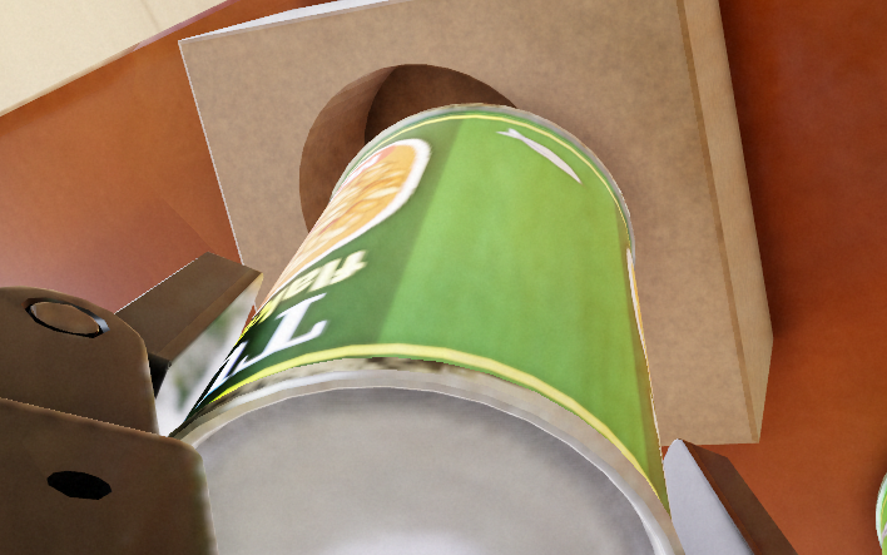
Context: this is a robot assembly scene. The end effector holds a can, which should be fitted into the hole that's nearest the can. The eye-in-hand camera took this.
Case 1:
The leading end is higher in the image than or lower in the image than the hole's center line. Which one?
Lower
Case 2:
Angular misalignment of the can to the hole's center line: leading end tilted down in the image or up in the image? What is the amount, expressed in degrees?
Up, 1 degree
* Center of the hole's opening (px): (427, 204)
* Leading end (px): (479, 252)
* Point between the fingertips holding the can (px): (442, 425)
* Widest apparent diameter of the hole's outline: 284 px
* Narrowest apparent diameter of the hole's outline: 248 px
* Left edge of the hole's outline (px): (299, 192)
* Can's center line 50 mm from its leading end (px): (444, 409)
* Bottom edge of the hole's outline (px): (432, 333)
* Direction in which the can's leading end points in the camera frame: [0.02, -0.30, 0.95]
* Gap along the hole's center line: 16.8 mm
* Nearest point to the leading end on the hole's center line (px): (390, 234)
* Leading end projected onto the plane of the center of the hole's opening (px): (509, 220)
